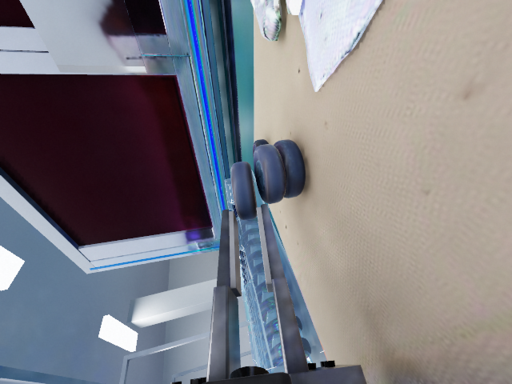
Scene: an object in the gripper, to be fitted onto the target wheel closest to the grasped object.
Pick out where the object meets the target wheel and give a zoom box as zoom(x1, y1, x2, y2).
zoom(190, 140, 320, 270)
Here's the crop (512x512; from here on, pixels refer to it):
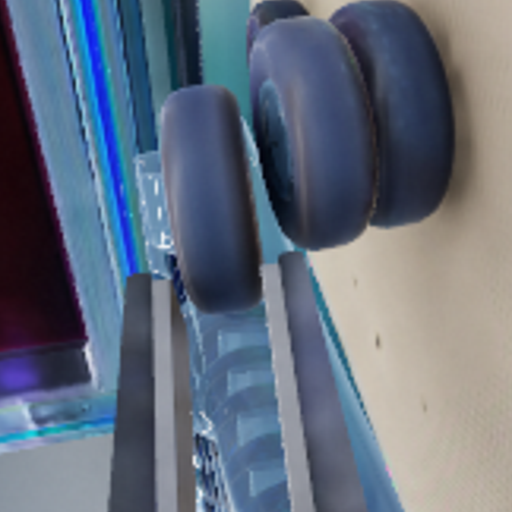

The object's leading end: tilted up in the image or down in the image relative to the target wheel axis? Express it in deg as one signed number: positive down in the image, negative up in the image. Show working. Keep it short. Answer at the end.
Leading end at [253, 194]
10 mm back along its center line: [201, 202]
If it were straight, that would be at [201, 203]
The difference has a component of 1.2 px up in the image
At about 5.25 px/mm, that's 1.2 / 5.25 = 0.2 mm
Its rear end leans asin(0.2 / 10) = 1° that way, so its leading end points down in the image
So: 1

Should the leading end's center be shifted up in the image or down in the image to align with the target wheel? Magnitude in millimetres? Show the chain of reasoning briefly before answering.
Leading end at [253, 194], target wheel at [270, 140]
Gap along the axis ≈ 4.4 mm
Pushed straight on, it lands at [275, 190]
Its miss has a component of 50.1 px down in the image
Scale that way ≈ 5.27 px/mm
Offset = 50.1 / 5.27 = 9.5 mm
So: up, 9.5 mm

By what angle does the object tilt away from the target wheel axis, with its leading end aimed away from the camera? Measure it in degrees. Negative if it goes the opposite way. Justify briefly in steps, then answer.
If it were straight, the object would be seen about 80° from end-on
It's seen about 91° from end-on
Its rear end leans 91 - 80 = 11° away from the camera, so its leading end points toward the camera
So: -11
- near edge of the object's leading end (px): [252, 198]
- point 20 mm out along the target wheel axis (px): [164, 158]
